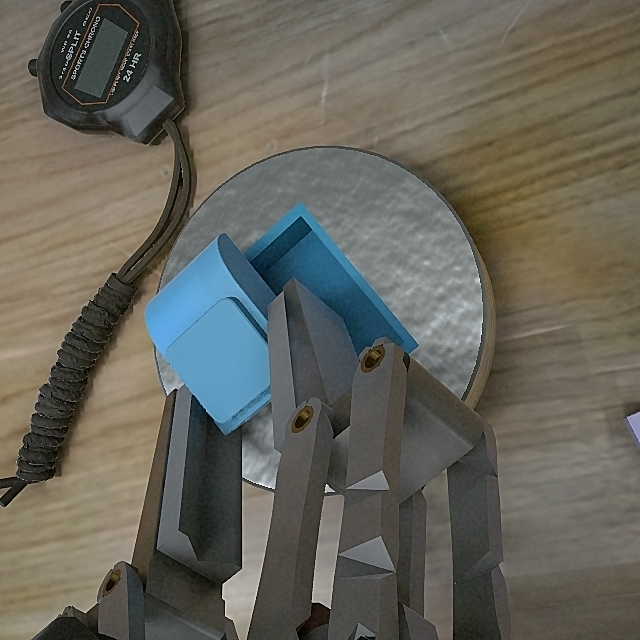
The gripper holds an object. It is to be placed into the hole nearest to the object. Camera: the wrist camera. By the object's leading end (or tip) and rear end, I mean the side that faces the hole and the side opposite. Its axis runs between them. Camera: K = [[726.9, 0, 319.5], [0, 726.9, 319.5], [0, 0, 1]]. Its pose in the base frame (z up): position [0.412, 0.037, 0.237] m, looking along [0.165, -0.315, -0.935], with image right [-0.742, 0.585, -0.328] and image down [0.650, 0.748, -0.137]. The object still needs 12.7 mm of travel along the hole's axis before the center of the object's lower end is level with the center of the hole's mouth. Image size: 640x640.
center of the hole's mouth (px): (306, 315)
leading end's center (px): (238, 326)
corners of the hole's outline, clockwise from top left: (217, 291), (300, 215), (404, 341), (311, 420)
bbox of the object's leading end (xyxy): [155, 232, 325, 418]
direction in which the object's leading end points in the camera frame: [0.28, -0.13, 0.95]
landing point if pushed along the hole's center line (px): (255, 331)
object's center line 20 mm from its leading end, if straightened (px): (206, 317)
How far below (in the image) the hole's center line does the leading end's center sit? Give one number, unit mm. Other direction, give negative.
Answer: 10.2
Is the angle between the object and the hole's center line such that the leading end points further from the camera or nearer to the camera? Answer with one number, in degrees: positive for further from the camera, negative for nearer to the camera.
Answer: 8
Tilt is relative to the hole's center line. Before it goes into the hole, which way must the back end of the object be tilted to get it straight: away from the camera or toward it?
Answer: The back end must be tilted 8° away from the camera.
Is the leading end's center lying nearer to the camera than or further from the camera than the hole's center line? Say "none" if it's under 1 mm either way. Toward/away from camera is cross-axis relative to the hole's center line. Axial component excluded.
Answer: further
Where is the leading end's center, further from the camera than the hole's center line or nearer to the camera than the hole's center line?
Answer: further
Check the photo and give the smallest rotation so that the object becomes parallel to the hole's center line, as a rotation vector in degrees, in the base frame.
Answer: [14, -8, 0]
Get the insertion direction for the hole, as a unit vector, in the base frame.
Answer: [0.00, 0.00, -1.00]
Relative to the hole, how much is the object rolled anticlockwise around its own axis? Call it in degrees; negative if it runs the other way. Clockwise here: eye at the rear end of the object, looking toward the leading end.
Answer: -2
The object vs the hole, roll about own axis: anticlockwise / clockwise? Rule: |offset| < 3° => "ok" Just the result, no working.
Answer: ok
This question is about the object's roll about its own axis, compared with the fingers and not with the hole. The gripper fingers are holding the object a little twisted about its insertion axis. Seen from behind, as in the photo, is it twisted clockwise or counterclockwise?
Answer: Clockwise
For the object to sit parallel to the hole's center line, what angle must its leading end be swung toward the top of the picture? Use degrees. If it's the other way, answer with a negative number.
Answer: -14
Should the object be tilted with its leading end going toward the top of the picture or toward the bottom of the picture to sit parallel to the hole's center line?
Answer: down
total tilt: 16°
